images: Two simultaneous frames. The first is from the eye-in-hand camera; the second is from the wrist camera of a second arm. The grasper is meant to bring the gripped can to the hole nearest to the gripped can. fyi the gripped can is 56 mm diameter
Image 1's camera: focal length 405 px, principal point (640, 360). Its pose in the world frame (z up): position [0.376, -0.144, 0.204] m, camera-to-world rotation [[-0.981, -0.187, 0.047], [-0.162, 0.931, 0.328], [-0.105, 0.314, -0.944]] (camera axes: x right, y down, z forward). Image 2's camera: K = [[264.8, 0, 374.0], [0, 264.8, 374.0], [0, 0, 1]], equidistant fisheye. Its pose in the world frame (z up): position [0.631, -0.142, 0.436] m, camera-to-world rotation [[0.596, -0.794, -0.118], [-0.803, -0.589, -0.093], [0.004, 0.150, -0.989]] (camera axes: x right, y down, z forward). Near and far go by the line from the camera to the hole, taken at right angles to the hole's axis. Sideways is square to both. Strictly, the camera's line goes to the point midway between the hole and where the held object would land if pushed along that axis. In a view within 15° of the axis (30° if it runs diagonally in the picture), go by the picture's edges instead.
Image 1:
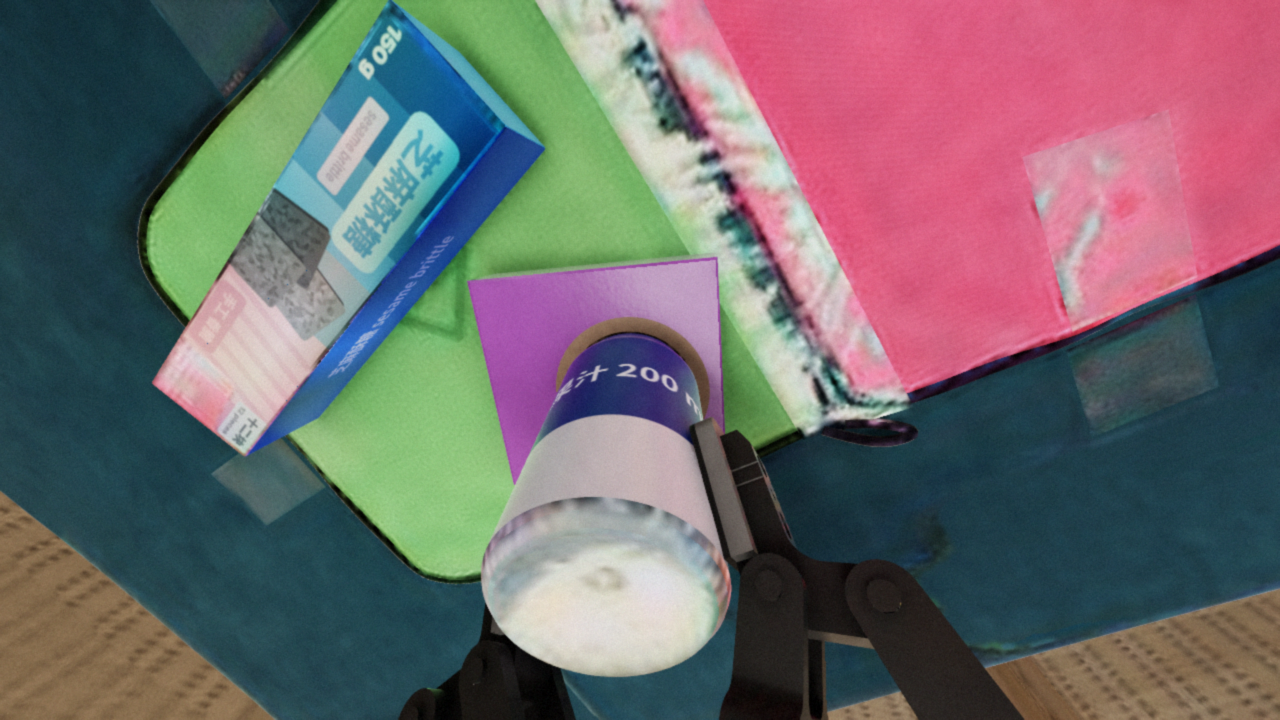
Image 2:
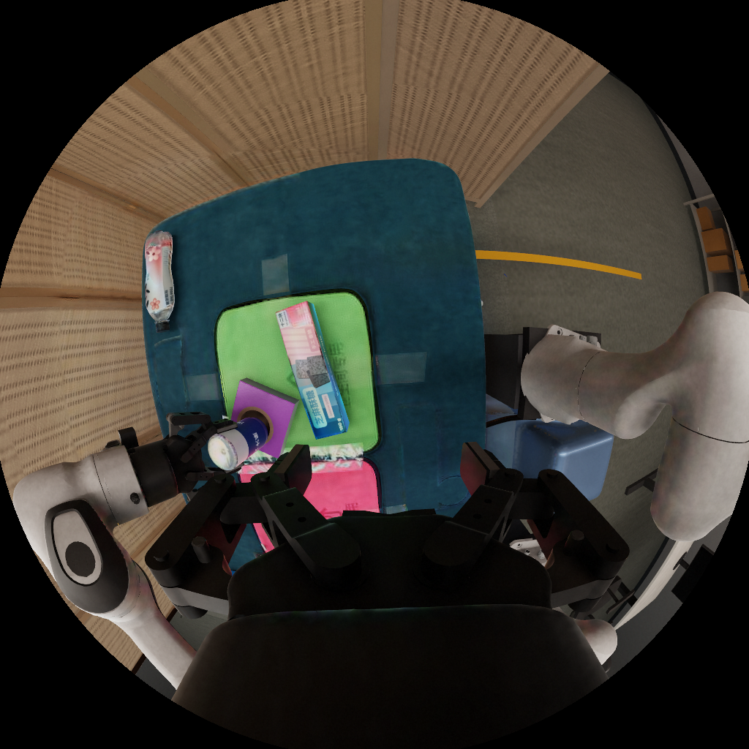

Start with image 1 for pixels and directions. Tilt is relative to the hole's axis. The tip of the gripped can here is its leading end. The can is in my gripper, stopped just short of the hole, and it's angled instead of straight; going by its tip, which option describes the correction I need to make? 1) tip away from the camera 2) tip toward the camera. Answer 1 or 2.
1
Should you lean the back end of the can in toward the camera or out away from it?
toward
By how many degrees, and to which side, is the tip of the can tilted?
5° to the left
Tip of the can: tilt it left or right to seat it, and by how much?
Right by 5°
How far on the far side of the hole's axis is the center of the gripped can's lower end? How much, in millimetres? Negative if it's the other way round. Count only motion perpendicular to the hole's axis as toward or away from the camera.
-7.8
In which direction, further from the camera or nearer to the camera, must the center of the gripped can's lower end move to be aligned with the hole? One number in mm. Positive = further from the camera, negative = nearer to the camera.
7.8
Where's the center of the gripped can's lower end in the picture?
(631, 385)
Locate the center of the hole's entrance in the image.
(631, 392)
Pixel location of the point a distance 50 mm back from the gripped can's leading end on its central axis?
(622, 460)
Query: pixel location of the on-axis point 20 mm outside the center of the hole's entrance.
(625, 411)
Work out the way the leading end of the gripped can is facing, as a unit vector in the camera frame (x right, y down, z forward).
[0.05, -0.43, 0.90]
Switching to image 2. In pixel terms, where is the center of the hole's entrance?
(254, 426)
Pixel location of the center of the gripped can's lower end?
(255, 431)
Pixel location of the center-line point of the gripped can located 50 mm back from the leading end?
(239, 441)
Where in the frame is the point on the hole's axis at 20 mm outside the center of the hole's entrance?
(249, 430)
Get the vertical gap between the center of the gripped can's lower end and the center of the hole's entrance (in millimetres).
10.0 mm
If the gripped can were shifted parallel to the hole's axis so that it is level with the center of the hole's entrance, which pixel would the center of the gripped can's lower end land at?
(258, 429)
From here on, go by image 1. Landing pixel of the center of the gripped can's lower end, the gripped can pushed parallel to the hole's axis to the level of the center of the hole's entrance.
(634, 377)
